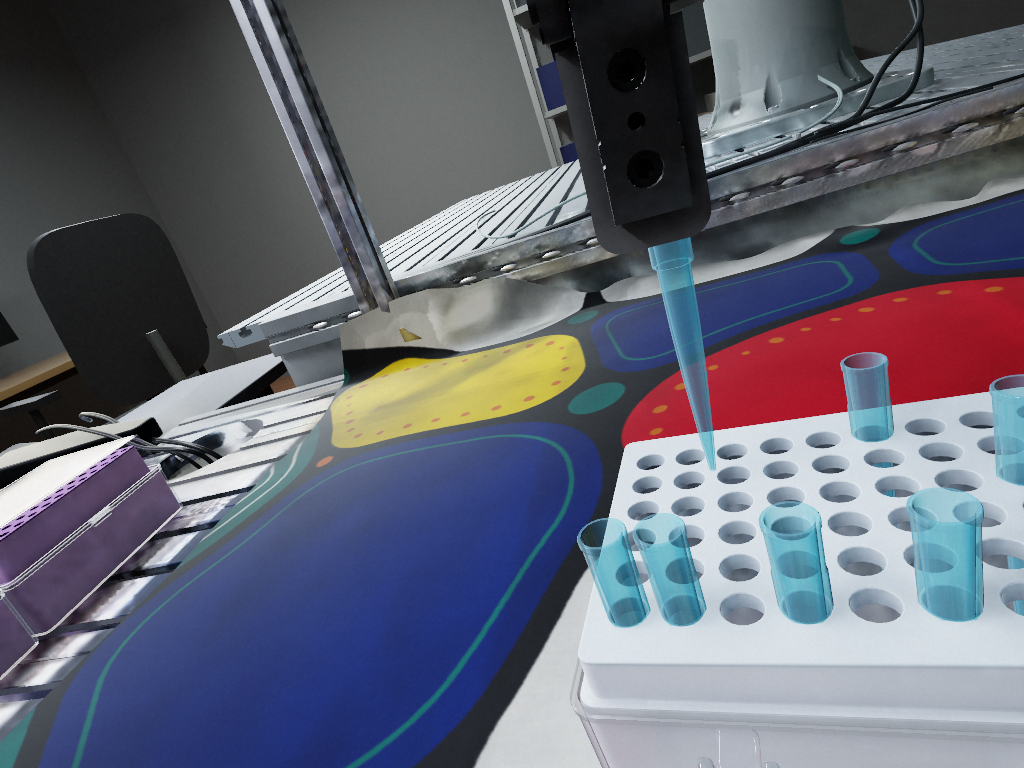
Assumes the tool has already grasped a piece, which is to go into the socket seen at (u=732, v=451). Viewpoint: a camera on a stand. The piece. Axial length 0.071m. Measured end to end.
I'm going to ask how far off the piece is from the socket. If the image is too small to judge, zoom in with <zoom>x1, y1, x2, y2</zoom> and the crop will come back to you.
<zoom>620, 350, 840, 570</zoom>
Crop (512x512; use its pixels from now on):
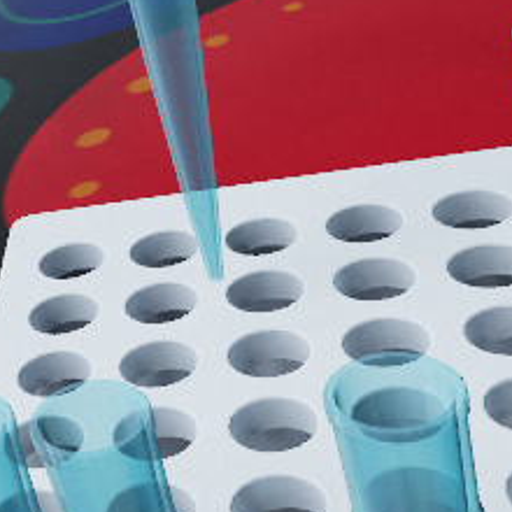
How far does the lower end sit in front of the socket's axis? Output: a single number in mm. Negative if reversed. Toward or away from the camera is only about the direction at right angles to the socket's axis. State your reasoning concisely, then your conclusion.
Lower end at (216, 278), socket at (261, 235)
Gap along the axis ≈ 1.8 mm
Pushed straight in, it lands at (219, 292)
Its miss has a component of 49.2 px toward the viewer
Scale that way ≈ 5.12 px/mm
Offset = 49.2 / 5.12 = 9.6 mm
So: 9.6
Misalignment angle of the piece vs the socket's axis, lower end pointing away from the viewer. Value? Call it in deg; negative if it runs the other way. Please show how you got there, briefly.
If it were straight, the piece would be seen about 57° from end-on
It's seen about 57° from end-on
Its back end leans 57 - 57 = 0°
So: 0
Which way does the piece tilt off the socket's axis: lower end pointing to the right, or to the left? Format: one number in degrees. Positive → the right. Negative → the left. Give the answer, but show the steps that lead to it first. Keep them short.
Lower end at (216, 278)
20 mm back along its center line: (183, 109)
If it were straight, that would be at (174, 112)
The difference has a component of 9.1 px to the right
At about 10.46 px/mm, that's 9.1 / 10.46 = 0.9 mm
Its back end leans asin(0.9 / 20) = 3° that way, so its lower end points to the left
So: -3
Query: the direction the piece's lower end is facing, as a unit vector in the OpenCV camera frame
[0.28, 0.89, 0.35]
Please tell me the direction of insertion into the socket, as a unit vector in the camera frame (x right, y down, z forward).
[0.32, 0.88, 0.34]
